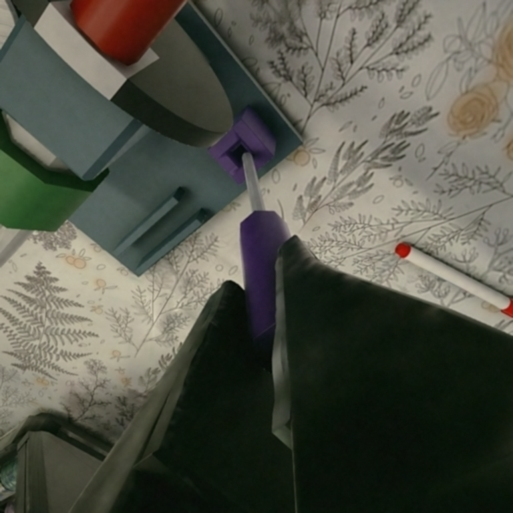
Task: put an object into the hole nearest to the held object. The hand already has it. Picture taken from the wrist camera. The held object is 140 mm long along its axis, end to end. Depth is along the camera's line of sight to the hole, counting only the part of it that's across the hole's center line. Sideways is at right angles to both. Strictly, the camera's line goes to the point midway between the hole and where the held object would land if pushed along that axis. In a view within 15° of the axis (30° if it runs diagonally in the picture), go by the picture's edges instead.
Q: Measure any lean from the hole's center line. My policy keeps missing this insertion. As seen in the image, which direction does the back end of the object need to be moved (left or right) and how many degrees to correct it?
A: Left, 8.9 degrees
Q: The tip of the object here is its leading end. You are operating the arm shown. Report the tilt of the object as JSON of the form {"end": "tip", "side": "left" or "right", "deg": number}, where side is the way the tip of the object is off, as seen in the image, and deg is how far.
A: {"end": "tip", "side": "left", "deg": 8.9}
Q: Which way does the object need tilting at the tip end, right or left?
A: Right
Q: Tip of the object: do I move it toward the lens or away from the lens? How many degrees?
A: Toward the lens, 4.8°
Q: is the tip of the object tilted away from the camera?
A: yes
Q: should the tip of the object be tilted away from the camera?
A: no
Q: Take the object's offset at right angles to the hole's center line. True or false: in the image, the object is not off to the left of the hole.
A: True
